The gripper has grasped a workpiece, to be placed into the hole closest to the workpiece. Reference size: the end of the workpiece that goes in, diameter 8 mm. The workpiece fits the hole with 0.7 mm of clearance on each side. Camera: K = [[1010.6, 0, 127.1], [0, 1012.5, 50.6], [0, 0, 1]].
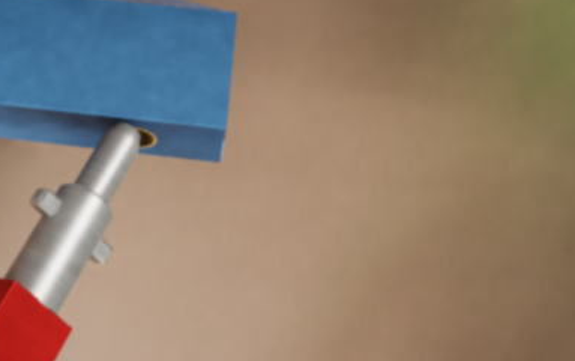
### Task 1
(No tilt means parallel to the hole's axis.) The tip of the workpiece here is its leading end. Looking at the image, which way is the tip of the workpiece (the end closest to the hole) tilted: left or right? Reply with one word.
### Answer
right

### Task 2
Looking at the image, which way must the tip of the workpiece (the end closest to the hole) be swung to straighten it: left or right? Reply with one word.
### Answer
left

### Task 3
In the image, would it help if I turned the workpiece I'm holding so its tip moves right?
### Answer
No

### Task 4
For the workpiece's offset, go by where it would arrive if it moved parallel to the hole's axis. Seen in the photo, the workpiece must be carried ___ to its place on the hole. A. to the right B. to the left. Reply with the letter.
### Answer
A

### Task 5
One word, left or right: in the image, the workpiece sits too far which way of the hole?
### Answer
left

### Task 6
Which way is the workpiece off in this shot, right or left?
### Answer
It's off to the left.

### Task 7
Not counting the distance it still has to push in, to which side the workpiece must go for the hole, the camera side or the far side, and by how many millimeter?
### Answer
To the far side, 6.0 mm.

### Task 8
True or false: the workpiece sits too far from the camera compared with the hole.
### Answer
False

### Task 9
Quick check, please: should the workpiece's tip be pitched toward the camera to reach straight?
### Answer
Yes

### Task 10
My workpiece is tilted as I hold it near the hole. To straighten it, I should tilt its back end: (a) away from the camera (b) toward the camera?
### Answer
a

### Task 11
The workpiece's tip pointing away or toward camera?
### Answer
away
